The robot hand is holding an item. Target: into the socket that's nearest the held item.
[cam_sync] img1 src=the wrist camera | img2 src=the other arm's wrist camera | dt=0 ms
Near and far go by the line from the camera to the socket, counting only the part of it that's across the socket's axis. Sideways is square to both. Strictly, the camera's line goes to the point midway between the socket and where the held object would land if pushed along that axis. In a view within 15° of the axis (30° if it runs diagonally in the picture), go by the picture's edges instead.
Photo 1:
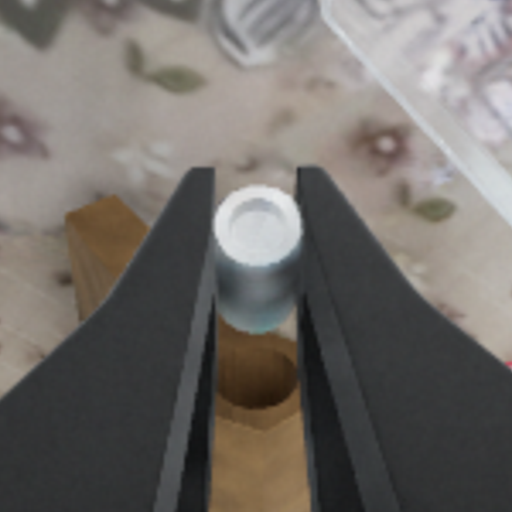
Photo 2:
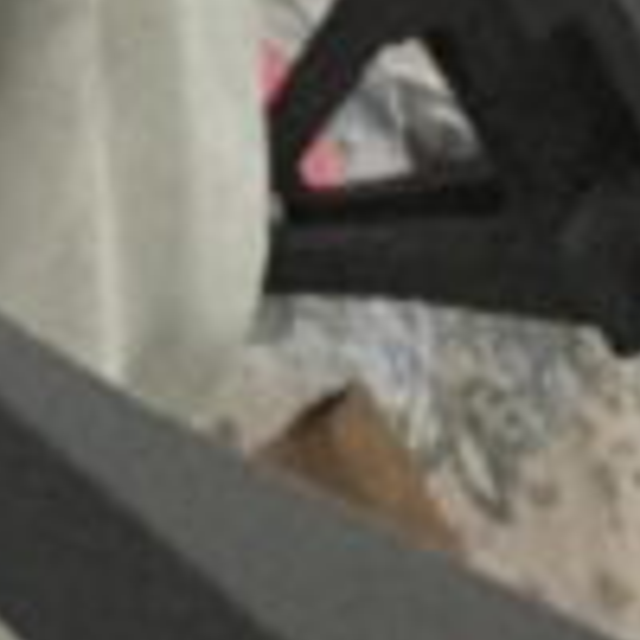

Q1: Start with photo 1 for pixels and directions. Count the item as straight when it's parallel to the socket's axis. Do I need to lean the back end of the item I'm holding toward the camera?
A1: No.
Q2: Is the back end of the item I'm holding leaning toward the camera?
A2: Yes.
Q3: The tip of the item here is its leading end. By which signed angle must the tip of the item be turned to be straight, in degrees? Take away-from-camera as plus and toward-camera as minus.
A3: -28°
